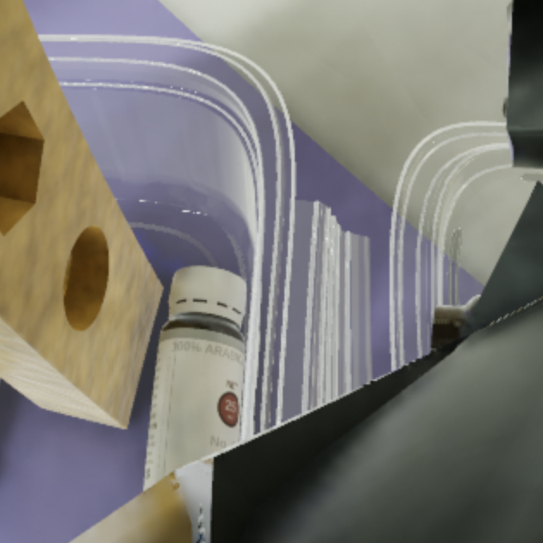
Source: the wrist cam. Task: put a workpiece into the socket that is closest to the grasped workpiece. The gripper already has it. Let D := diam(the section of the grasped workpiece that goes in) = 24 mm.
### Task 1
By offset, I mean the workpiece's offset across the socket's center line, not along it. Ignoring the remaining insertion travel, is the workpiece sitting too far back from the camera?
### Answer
Yes.
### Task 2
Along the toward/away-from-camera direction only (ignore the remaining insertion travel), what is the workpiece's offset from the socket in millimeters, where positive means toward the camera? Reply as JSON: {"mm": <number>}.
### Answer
{"mm": -4.5}
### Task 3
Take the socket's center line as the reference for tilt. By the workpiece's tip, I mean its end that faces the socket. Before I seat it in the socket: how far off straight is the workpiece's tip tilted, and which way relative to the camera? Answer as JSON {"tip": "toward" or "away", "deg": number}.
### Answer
{"tip": "away", "deg": 7.2}
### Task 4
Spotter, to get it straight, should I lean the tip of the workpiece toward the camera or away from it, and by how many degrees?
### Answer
Toward the camera, 7.2°
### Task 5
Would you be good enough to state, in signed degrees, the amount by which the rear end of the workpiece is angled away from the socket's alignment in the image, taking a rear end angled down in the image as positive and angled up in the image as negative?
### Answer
-3.9°
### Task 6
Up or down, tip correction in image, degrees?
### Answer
Up 3.9°
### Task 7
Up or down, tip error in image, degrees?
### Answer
Down 3.9°
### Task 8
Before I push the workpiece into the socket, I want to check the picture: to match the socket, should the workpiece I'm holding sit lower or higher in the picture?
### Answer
higher
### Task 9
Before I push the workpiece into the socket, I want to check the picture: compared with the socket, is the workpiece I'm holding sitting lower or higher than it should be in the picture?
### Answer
lower
